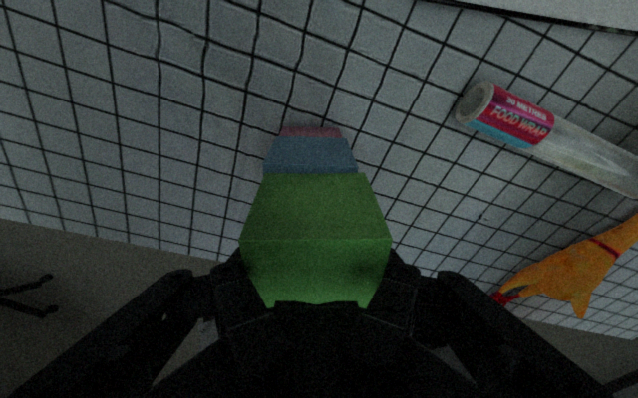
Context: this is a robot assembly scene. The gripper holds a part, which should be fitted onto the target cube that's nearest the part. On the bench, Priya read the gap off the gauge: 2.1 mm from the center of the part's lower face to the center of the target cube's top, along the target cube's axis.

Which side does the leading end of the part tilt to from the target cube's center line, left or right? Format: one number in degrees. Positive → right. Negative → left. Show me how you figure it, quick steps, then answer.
Leading end at x=315, y=211
50 mm back along its center line: x=315, y=258
If it were straight, that would be at x=315, y=257
The difference has a component of 0.5 px right
At about 1.62 px/mm, that's 0.5 / 1.62 = 0.3 mm
Its tail end leans asin(0.3 / 50) = 0° that way
Answer: 0
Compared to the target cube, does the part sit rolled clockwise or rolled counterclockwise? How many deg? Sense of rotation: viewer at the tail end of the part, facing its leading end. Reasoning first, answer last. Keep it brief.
Across its leading end, its midline runs from x=269, y=211 to x=360, y=211
Matched to the target cube, that would run from x=269, y=210 to x=359, y=212
So it's rolled about 2° counterclockwise
Answer: Counterclockwise, 2°
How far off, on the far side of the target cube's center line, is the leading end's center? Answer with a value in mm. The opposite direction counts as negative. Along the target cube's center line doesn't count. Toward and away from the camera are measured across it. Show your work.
Leading end at x=315, y=211, target cube at x=309, y=206
Gap along the axis ≈ 2.1 mm
Pushed straight on, it lands at x=315, y=210
Its miss has a component of 3.3 px away from the camera
Scale that way ≈ 1.03 px/mm
Offset = 3.3 / 1.03 = 3.2 mm
Answer: 3.2
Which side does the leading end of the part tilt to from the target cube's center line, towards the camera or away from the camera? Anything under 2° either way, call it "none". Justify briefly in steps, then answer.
If it were straight, the part would be seen about 35° from end-on
It's seen about 36° from end-on
Its tail end leans 36 - 35 = 1° away from the camera, so its leading end points towards the camera
Answer: none
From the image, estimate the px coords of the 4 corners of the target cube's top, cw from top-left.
x=260, y=163, x=359, y=166, x=348, y=241, x=268, y=239
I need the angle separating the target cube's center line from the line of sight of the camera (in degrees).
33°
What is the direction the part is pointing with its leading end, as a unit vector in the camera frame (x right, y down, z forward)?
[-0.02, -0.54, 0.84]
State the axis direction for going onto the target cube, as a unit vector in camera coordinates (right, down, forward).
[-0.02, -0.52, 0.85]
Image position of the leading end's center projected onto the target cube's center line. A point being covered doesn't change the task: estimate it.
x=309, y=208
